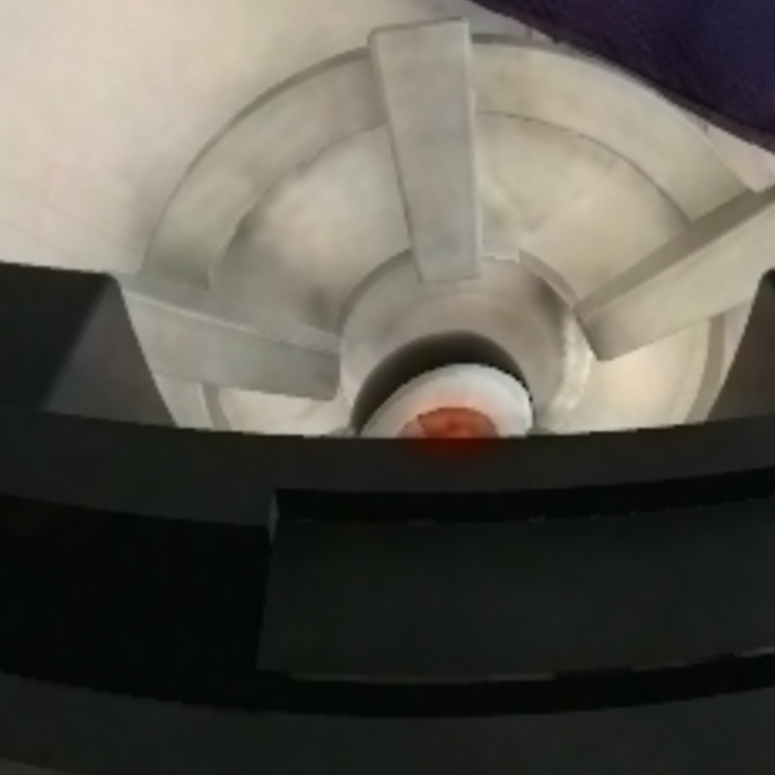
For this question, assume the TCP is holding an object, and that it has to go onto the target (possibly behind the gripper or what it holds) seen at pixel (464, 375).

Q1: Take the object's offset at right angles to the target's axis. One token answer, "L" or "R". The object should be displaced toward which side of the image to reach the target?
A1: R
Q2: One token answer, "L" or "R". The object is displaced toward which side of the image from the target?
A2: L
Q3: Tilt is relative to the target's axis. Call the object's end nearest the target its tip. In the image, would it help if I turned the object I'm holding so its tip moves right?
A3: Yes
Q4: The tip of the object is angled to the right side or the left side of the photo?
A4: It is angled to the left side.
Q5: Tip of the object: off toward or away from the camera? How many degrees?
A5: Away, 9°
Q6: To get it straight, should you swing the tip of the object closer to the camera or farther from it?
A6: closer
